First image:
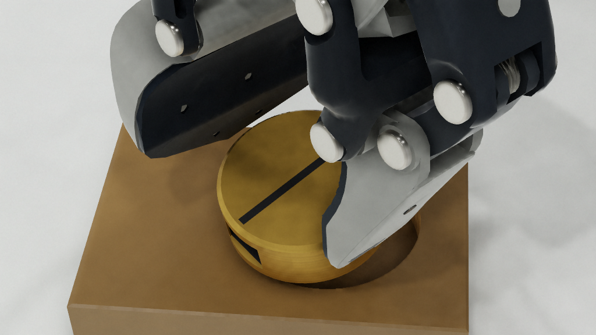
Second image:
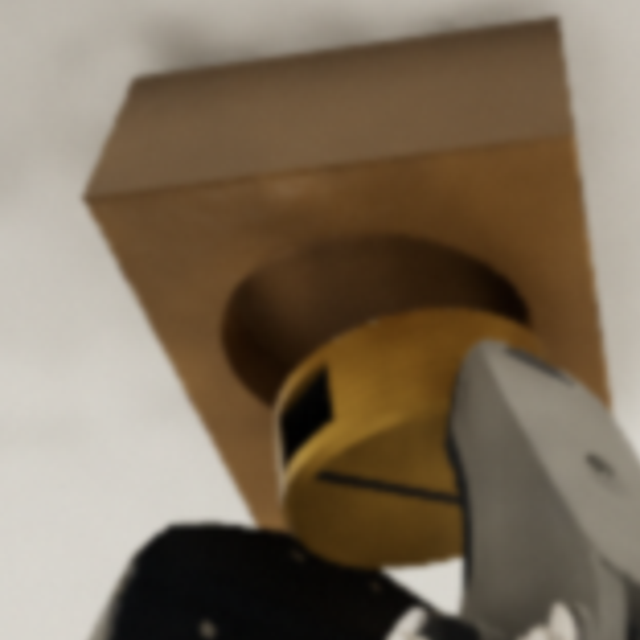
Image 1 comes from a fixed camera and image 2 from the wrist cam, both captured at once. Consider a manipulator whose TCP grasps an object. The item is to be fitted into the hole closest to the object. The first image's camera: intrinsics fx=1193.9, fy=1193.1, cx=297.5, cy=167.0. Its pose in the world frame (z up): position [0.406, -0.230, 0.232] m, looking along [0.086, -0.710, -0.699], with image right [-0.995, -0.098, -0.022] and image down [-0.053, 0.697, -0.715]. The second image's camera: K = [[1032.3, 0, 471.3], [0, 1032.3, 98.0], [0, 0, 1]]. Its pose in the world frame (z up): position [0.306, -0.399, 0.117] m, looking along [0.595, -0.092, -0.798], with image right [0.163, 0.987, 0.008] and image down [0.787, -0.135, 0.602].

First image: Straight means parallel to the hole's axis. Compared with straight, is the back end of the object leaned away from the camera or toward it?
Toward the camera
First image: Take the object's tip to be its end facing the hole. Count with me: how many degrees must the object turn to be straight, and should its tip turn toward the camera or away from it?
10.6 degrees, toward the camera.
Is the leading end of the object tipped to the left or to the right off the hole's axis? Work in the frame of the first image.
Right
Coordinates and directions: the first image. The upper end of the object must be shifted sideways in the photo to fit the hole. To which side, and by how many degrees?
Right, 6.0°
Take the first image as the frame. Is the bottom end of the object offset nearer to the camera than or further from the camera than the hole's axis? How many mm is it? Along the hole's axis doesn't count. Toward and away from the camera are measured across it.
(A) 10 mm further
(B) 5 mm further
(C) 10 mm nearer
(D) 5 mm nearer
D
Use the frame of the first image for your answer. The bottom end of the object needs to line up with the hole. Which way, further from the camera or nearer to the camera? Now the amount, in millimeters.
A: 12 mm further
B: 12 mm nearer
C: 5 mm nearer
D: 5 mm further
D
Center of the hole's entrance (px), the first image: [327, 217]
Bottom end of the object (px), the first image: [309, 213]
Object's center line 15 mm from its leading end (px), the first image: [302, 177]
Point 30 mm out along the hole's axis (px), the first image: [326, 127]
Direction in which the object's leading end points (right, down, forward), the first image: [0.13, 0.57, 0.81]
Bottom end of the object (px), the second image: [415, 393]
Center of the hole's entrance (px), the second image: [378, 345]
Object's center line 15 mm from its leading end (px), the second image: [434, 489]
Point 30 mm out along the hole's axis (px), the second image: [363, 537]
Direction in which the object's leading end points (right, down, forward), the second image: [-0.21, -0.63, 0.75]
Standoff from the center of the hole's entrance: 6 mm
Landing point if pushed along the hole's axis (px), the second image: [416, 358]
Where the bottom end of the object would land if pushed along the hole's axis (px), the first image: [310, 231]
